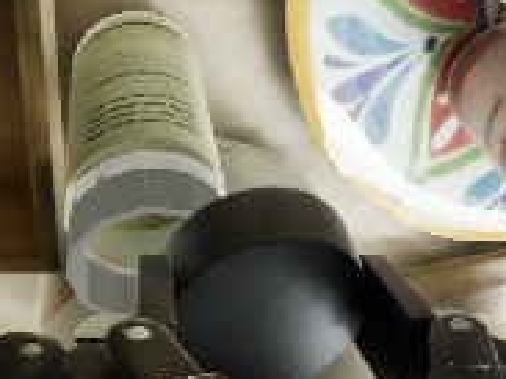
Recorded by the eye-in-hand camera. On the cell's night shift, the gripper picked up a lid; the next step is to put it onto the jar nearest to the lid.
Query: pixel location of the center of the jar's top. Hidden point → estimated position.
[152, 271]
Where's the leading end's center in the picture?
[255, 268]
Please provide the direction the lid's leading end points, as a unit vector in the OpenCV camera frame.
[-0.03, -0.52, 0.85]
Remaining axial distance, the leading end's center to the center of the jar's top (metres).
0.0046 m
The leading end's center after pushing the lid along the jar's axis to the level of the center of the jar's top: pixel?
[252, 255]
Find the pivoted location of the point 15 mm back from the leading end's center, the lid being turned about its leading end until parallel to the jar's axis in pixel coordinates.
[265, 313]
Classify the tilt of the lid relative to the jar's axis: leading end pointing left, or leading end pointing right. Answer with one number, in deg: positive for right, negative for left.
-1
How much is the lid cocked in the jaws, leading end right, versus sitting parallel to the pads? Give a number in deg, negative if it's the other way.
-2
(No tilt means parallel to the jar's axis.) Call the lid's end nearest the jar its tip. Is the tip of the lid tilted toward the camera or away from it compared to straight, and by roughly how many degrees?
Away from the camera, 6°
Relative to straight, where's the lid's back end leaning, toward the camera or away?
It's leaning toward the camera.
